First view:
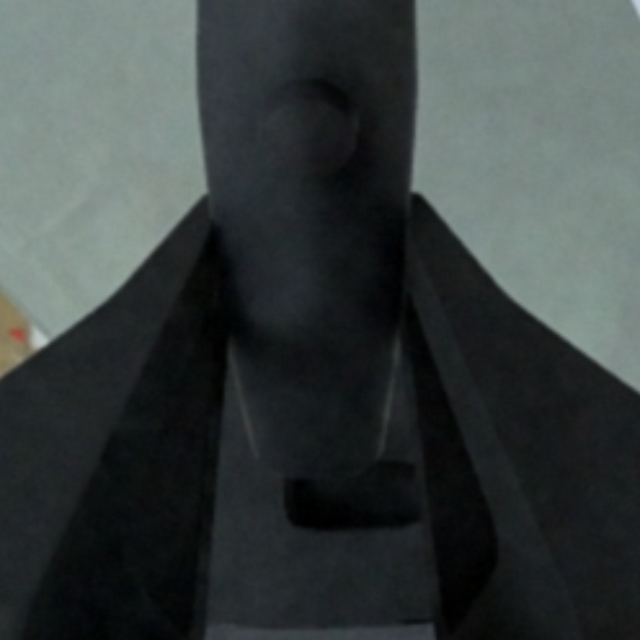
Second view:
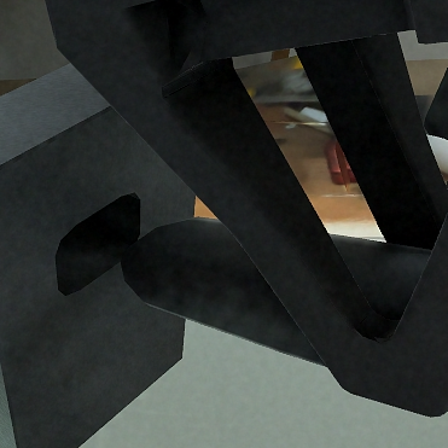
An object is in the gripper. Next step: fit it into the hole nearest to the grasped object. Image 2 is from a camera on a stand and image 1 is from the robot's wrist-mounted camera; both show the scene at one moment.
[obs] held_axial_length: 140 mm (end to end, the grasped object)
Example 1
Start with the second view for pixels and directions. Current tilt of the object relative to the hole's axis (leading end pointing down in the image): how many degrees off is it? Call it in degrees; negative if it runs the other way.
10
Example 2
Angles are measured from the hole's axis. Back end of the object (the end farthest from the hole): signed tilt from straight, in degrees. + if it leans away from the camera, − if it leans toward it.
-9°
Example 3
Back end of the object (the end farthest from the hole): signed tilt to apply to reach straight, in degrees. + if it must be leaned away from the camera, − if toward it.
9°
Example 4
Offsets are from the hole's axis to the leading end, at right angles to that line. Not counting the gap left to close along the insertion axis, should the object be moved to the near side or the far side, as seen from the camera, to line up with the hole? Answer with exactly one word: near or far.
near
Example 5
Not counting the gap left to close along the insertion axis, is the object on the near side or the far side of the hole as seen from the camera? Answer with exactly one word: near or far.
far
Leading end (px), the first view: [318, 458]
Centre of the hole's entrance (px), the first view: [356, 494]
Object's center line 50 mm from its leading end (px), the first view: [313, 299]
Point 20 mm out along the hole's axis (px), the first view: [357, 428]
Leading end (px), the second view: [146, 254]
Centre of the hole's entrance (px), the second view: [100, 244]
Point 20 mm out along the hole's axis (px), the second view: [168, 278]
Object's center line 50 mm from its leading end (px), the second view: [367, 306]
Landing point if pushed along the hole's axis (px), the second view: [120, 241]
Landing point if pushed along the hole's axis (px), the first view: [318, 483]
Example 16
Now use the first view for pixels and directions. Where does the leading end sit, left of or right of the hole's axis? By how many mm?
Left, 7.6 mm
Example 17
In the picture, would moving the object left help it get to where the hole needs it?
No
